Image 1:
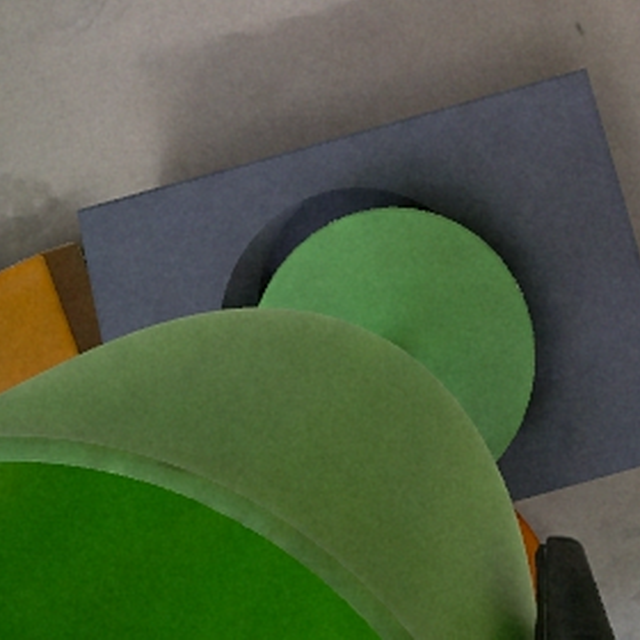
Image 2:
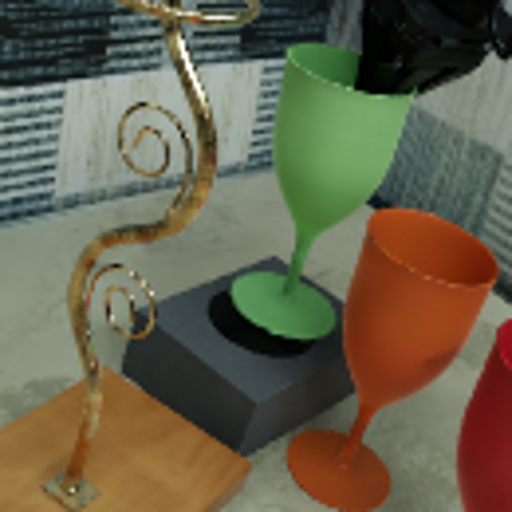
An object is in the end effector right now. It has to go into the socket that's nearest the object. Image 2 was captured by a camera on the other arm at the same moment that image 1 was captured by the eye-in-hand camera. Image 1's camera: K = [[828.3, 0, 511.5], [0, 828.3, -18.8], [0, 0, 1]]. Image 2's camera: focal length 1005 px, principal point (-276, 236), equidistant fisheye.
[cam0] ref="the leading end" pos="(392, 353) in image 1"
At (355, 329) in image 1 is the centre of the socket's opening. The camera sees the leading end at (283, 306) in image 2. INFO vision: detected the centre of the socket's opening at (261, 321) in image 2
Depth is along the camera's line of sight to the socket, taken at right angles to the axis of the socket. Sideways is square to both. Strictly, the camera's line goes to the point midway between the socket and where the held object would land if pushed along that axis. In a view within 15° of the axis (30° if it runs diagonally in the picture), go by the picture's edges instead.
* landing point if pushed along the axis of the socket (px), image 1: (400, 339)
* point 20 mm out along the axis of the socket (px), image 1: (338, 351)
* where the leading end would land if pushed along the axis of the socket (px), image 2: (277, 321)
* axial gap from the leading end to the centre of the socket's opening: 12.5 mm
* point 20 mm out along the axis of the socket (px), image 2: (270, 296)

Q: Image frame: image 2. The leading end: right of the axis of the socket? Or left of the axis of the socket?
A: right

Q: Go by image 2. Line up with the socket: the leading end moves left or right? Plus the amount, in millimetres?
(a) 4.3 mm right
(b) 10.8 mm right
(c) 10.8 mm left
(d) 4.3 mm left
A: c

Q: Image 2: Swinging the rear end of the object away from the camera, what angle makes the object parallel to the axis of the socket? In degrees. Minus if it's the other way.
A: -0.7

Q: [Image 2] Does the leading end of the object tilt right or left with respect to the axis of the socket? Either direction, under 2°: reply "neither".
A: neither
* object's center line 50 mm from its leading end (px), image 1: (349, 426)
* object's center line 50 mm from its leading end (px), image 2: (304, 240)

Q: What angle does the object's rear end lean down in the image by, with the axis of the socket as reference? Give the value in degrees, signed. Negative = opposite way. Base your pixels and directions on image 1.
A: -0.7
